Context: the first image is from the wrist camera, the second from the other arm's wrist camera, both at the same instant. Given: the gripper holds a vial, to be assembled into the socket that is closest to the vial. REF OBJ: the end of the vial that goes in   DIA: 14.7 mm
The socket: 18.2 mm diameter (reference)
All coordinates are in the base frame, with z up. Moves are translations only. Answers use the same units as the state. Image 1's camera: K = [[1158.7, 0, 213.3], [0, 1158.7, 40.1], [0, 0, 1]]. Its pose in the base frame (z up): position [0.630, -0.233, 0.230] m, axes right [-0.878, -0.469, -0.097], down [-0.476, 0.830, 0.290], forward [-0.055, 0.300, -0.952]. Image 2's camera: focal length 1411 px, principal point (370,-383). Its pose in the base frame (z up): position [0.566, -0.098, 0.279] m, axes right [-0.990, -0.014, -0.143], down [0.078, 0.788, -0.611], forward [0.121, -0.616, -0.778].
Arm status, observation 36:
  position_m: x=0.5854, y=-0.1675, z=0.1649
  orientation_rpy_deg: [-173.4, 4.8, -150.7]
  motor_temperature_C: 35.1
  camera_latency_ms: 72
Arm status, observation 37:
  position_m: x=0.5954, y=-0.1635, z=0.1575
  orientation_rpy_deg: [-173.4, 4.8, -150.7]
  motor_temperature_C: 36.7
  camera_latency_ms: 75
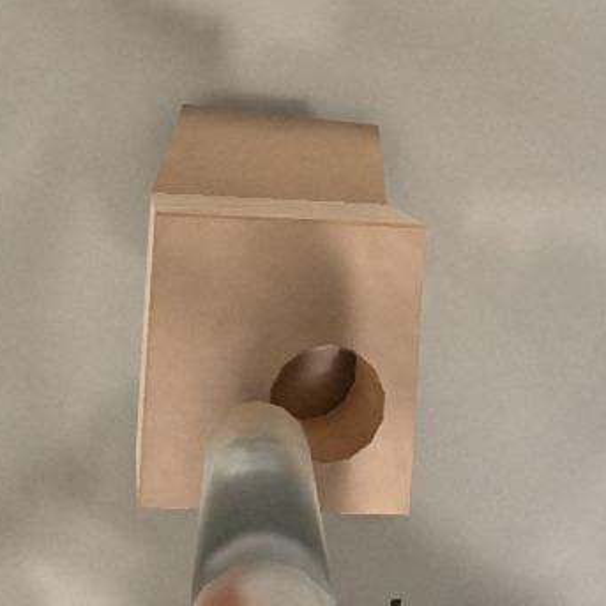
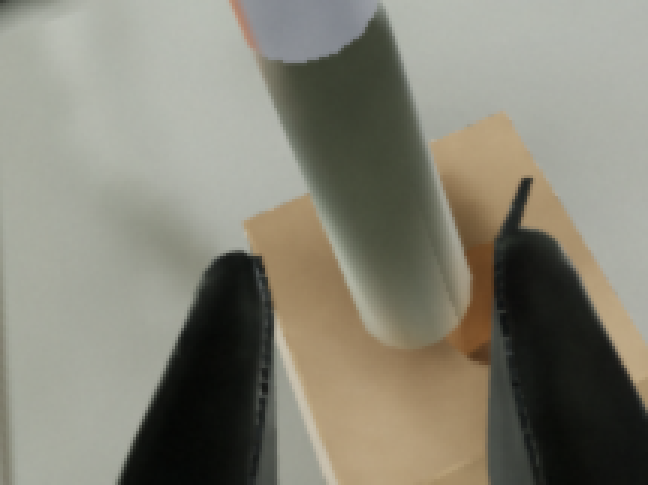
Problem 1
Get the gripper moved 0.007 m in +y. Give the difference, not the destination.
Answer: x=0.0000, y=0.0070, z=0.0000
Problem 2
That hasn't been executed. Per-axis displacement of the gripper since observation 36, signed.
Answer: x=0.0100, y=0.0040, z=-0.0074
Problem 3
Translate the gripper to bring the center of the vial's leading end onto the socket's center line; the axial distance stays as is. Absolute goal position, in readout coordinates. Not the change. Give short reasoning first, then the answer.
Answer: Now at x=0.5954, y=-0.1635, z=0.1575
Move by x=-0.0098, y=-0.0074, z=-0.0028
x: 0.5954 - 0.0098 = 0.5856
y: -0.1635 - 0.0074 = -0.1709
z: 0.1575 - 0.0028 = 0.1547
=> x=0.5856, y=-0.1709, z=0.1547
